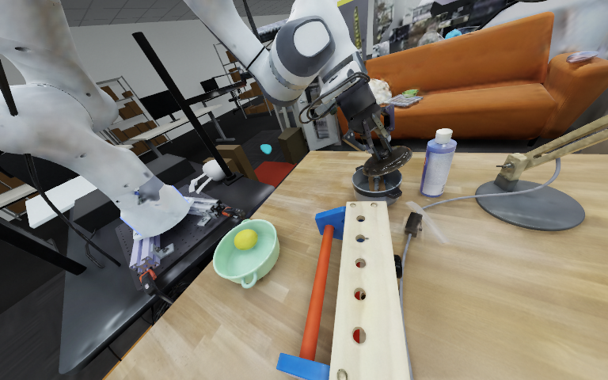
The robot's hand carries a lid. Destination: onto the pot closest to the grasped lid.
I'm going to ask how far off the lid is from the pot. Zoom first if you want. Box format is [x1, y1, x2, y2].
[320, 120, 430, 230]
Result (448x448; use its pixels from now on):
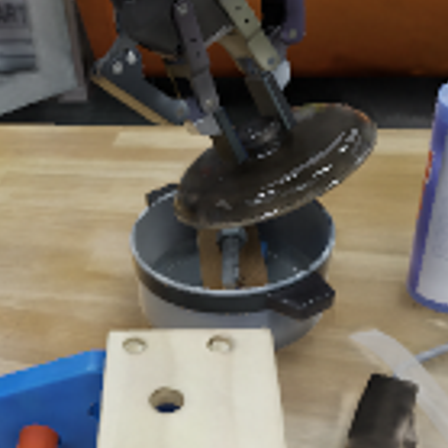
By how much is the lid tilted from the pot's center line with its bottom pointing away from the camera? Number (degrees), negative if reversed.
-5
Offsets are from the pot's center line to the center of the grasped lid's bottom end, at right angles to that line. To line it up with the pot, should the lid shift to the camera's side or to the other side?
the camera's side
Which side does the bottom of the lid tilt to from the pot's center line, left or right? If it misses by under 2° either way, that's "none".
Right
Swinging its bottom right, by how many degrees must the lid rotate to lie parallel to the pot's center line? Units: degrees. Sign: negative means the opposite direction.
-21
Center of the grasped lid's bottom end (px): (268, 170)
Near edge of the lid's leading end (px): (267, 221)
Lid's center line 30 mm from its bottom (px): (250, 131)
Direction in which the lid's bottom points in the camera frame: [0.55, 0.76, 0.35]
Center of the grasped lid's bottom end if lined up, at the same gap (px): (227, 194)
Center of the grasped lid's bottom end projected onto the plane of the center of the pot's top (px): (267, 206)
